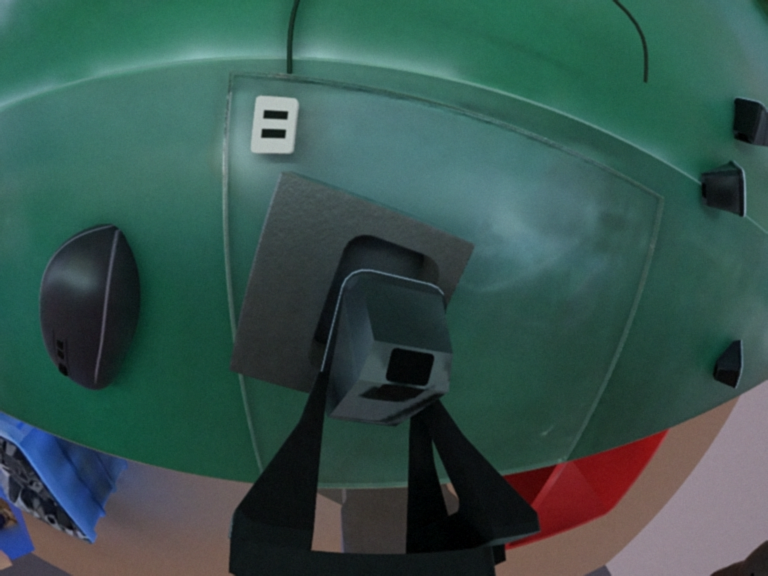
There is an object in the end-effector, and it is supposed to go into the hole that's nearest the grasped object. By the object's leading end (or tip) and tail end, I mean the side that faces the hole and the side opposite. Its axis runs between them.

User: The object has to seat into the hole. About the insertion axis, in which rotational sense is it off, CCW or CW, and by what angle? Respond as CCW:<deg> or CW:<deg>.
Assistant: CCW:6
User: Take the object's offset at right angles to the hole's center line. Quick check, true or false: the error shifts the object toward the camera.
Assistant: False
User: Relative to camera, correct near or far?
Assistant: Near
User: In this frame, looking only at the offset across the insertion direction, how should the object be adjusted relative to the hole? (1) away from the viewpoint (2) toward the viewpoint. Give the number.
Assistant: 2
